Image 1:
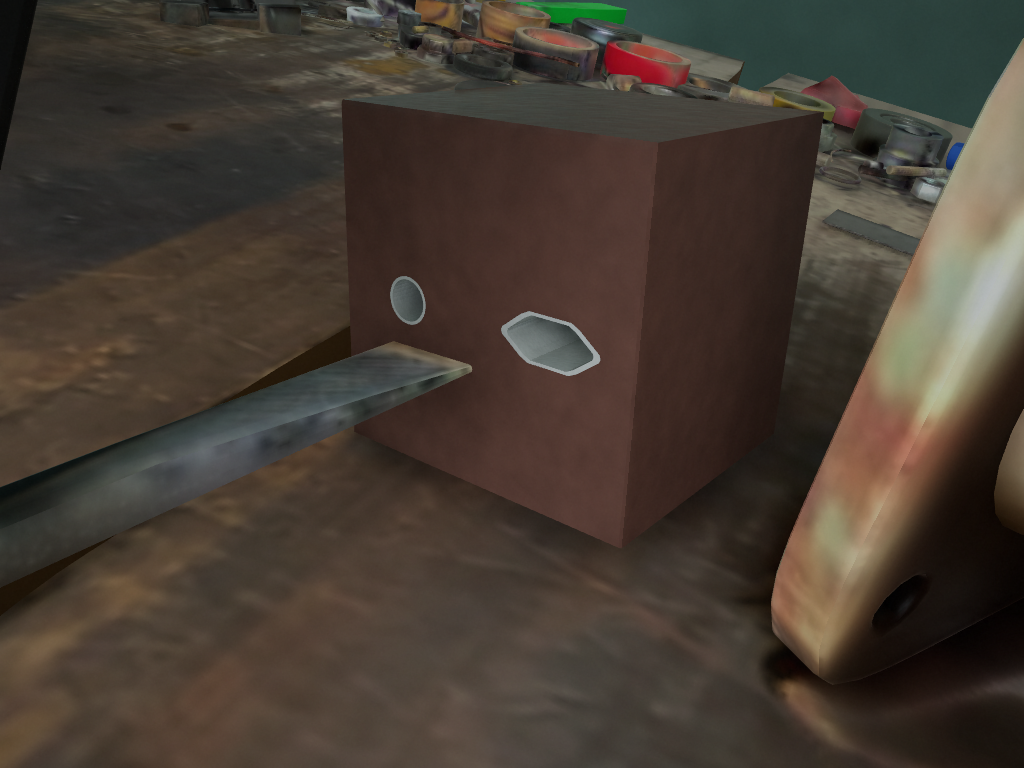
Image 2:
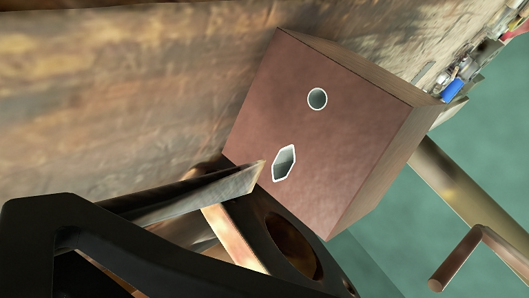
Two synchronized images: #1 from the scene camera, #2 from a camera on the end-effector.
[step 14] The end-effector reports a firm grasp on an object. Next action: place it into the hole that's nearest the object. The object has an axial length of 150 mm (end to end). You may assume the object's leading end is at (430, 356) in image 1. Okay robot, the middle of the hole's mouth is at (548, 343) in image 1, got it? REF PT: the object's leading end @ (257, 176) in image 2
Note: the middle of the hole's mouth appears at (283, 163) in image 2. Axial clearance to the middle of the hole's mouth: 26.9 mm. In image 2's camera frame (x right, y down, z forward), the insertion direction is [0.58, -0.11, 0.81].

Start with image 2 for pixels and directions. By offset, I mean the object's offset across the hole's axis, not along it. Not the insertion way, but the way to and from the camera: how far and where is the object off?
5 mm too close to the camera

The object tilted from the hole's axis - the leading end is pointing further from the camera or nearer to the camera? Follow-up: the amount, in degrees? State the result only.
nearer, 1.5 deg

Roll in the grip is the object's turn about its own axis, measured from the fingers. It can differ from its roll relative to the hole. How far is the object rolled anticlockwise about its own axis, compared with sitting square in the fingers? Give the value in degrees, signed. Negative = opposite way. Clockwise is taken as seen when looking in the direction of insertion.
-1.1

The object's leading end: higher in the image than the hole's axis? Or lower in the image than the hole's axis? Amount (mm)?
lower, 2 mm

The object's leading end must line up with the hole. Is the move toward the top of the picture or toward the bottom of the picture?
up
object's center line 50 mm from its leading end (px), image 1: (124, 484)
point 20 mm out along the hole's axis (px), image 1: (471, 375)
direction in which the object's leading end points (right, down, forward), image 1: [0.62, -0.31, 0.72]
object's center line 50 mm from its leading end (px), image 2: (153, 205)
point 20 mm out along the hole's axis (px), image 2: (257, 170)
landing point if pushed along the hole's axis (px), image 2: (292, 165)
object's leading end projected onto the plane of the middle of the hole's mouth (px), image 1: (540, 314)
